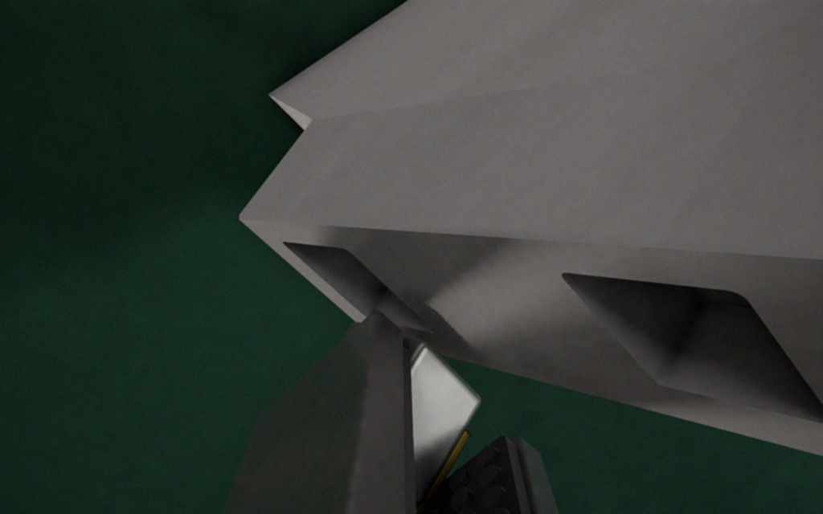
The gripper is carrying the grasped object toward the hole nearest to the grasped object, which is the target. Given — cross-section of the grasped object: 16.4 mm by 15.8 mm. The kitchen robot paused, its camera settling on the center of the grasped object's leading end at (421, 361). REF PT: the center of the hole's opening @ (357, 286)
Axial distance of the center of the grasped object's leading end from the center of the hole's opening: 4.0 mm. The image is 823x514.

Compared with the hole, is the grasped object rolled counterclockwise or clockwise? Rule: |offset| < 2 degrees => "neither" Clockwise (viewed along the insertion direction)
Clockwise

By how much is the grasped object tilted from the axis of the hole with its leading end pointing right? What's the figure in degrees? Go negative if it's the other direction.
0.2

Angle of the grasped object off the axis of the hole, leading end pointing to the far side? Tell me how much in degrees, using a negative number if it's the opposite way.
1.2

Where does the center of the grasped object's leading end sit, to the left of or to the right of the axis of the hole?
Right
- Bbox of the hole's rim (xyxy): [280, 241, 437, 334]
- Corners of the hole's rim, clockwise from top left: (280, 241), (346, 248), (437, 334), (365, 317)
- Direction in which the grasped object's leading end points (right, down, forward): [0.53, -0.78, 0.33]
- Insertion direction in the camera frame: [0.53, -0.79, 0.31]
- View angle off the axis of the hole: 75.5 degrees
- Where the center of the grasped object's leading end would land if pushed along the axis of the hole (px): (436, 337)
